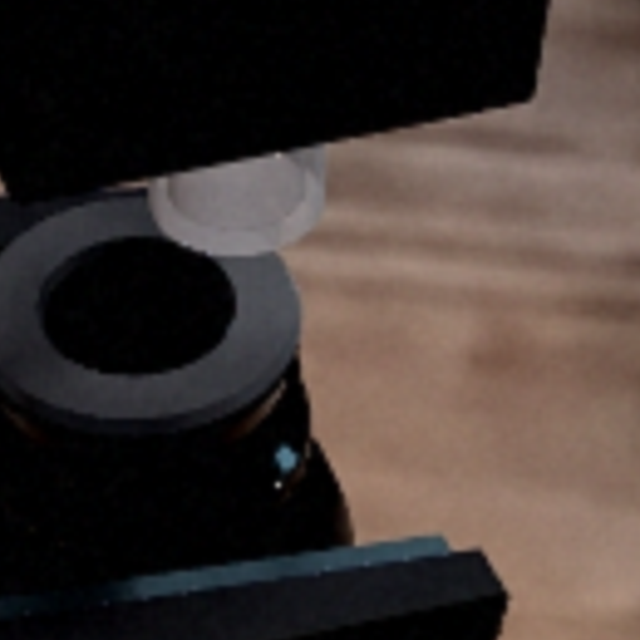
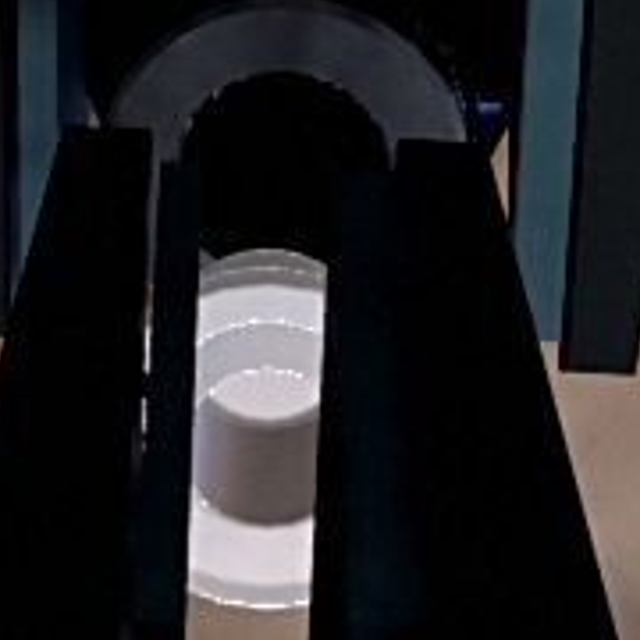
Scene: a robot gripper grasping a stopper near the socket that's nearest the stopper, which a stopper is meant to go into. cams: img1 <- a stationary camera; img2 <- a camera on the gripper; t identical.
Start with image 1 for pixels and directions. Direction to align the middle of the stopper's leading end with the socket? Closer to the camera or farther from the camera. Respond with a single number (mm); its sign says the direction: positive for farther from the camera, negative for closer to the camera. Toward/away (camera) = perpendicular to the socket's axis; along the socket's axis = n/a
-2.0

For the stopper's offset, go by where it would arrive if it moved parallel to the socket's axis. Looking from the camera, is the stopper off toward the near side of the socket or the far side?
Far side

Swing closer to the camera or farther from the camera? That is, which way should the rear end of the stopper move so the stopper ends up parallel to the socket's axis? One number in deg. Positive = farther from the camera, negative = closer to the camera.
-3

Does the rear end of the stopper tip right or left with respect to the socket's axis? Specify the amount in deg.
0 degrees
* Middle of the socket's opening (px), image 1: [136, 305]
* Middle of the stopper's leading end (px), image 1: [237, 201]
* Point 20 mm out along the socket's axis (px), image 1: [122, 41]
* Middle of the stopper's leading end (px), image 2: [268, 339]
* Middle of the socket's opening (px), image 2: [283, 177]
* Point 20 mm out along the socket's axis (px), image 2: [260, 335]
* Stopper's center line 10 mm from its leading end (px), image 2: [267, 427]
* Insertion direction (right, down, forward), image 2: [0.09, -0.26, 0.96]
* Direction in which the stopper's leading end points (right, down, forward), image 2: [0.03, -0.28, 0.96]
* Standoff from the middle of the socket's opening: 6.0 mm
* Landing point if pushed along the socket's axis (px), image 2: [274, 291]
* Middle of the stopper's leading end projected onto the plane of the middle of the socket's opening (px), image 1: [239, 278]
